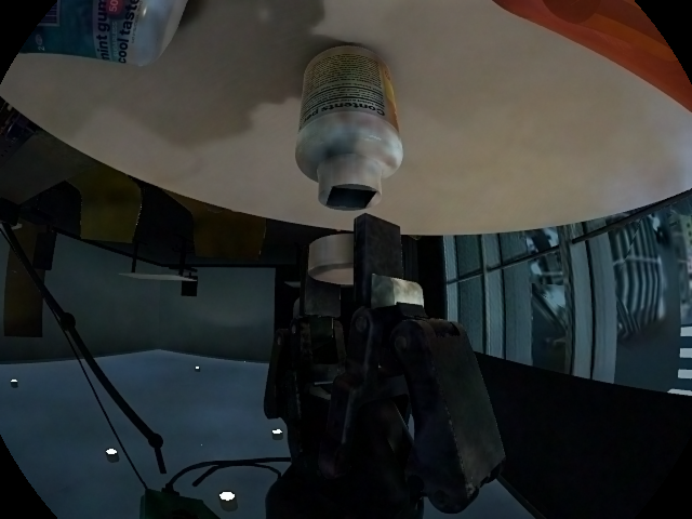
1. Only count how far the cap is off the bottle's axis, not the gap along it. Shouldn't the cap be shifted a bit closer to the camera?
Yes

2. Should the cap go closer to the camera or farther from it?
Closer

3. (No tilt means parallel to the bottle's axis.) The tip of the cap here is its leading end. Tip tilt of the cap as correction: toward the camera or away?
As correction, the tip should be tilted 6° toward the camera.

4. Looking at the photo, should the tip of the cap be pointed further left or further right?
It should be pointed further left.

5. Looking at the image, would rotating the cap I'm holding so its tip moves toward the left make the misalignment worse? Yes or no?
No
